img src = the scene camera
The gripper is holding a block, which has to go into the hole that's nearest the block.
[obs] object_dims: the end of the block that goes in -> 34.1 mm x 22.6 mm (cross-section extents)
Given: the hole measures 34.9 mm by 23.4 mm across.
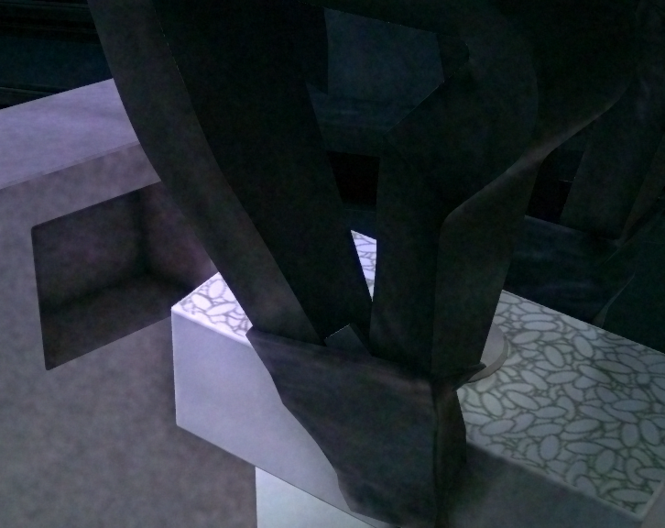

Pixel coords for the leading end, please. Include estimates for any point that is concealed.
[239, 315]
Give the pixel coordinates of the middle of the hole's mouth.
[128, 265]
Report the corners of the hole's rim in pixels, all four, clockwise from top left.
[30, 227], [206, 164], [212, 297], [45, 371]
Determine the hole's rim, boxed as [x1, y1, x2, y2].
[30, 164, 212, 371]
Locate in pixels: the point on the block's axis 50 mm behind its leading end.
[531, 440]
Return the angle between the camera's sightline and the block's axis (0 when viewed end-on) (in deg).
61°
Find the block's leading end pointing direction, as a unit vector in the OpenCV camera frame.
[-0.79, -0.32, 0.53]
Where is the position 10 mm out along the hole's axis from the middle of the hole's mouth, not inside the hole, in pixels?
[171, 282]
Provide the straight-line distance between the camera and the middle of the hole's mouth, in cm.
19.6 cm
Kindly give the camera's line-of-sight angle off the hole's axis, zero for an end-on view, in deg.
44°
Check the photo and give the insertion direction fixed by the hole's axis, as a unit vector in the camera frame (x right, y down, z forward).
[-0.68, -0.26, 0.68]
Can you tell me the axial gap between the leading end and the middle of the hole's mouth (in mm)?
11.6 mm
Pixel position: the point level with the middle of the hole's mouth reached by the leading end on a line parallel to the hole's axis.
[189, 294]
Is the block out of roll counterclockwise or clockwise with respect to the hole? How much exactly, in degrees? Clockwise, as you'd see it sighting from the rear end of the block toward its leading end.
Counterclockwise, 7°
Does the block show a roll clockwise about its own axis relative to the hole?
No
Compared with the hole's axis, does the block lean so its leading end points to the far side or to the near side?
Near side
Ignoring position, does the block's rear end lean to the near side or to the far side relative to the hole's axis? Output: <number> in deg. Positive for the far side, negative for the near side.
11
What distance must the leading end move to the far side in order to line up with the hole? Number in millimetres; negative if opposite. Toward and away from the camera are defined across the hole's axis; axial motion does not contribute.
-15.5
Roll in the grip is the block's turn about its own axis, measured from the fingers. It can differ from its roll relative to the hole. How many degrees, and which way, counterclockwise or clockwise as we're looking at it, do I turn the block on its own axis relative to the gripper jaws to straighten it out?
7 degrees clockwise
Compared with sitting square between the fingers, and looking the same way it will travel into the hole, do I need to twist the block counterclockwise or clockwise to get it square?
clockwise
